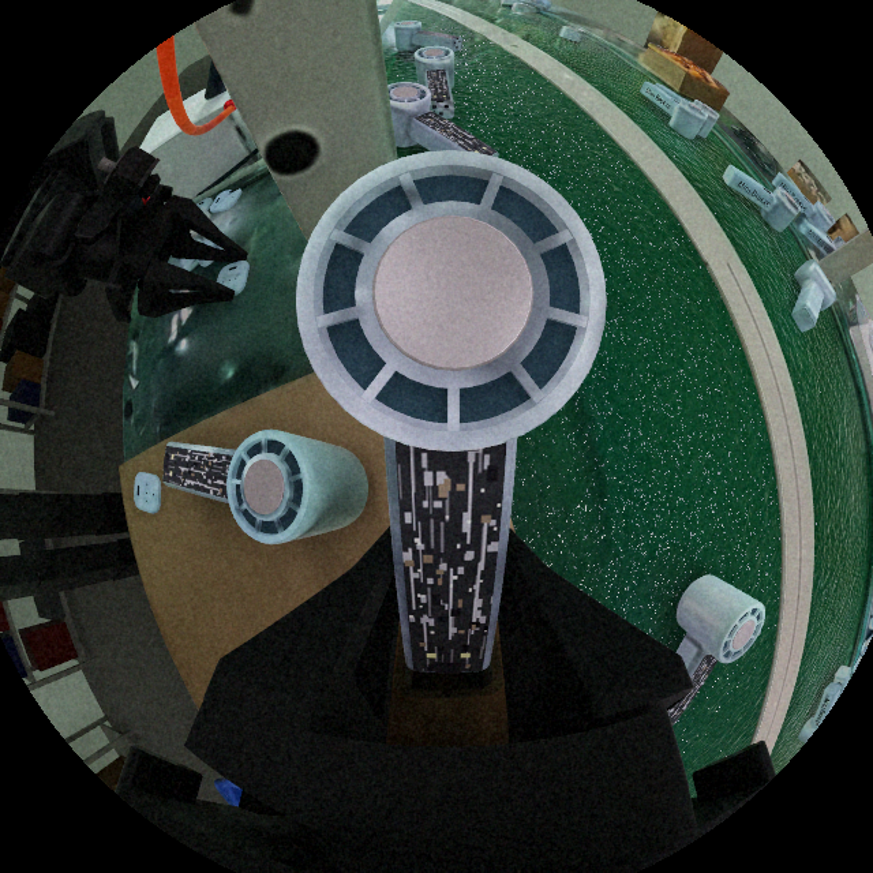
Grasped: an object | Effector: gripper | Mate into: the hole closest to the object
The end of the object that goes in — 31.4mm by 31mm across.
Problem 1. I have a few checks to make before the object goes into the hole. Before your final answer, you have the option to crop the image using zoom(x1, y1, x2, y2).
zoom(260, 250, 750, 740)
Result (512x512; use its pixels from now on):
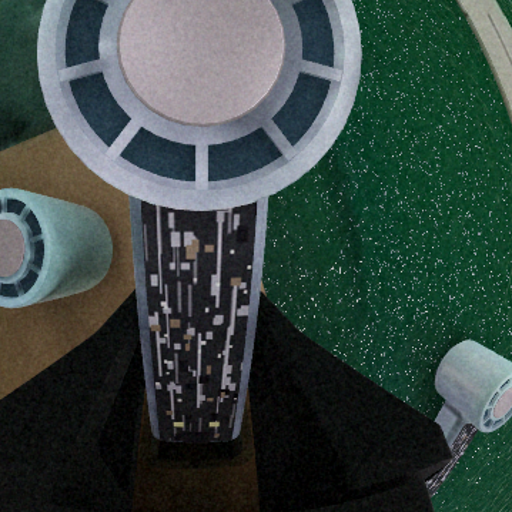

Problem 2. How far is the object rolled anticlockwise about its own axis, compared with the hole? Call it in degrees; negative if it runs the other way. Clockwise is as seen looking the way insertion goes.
-1

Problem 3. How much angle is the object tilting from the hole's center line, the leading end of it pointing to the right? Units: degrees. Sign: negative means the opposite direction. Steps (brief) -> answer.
Leading end at (195, 410)
50 mm back along its center line: (197, 305)
If it were straight, that would be at (195, 299)
The difference has a component of 1.4 px to the right
At about 3.4 px/mm, that's 1.4 / 3.4 = 0.4 mm
Its rear end leans asin(0.4 / 50) = 0° that way
Final answer: 0

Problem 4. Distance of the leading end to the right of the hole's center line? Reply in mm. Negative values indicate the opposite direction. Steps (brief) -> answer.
Leading end at (195, 410), hole at (196, 426)
Gap along the axis ≈ 10.7 mm
Pushed straight in, it lands at (195, 426)
Its miss has a component of 0.6 px to the left
Scale that way ≈ 2.57 px/mm
Offset = 0.6 / 2.57 = 0.2 mm
Final answer: -0.2

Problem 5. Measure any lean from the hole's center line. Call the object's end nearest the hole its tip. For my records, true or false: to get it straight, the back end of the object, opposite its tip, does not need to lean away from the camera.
False

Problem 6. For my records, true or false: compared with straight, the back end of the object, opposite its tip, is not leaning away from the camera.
True

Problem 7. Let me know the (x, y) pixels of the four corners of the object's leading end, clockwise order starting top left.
(157, 380), (233, 380), (241, 441), (150, 442)

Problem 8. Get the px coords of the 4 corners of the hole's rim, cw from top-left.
(155, 397), (235, 396), (244, 458), (149, 459)

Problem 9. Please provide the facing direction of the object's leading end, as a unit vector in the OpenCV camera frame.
[0.01, 0.96, 0.29]
